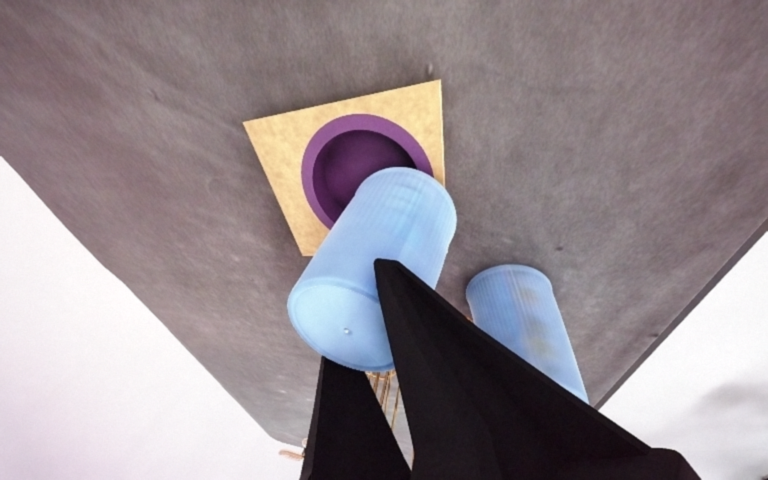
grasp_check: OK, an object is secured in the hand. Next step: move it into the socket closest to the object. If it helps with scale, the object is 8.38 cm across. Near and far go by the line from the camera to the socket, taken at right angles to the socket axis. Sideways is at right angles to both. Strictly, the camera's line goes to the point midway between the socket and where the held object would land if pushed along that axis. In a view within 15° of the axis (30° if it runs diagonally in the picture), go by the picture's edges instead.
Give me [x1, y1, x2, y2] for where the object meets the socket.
[230, 80, 630, 480]
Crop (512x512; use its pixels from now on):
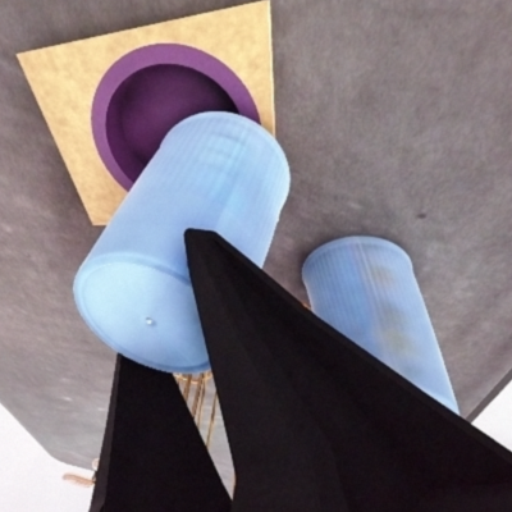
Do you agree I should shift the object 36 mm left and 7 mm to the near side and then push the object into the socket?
Not yet. Tilt the object's tail end 5 degrees right, pivoting on its leading end. Then make that move, and push it straight in.
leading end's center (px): (219, 179)
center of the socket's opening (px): (173, 142)
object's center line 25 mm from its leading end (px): (209, 199)
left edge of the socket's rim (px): (107, 109)
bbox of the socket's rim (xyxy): [105, 64, 245, 202]
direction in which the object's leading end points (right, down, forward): [0.27, -0.51, 0.82]
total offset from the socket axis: 36 mm
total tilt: 5 degrees
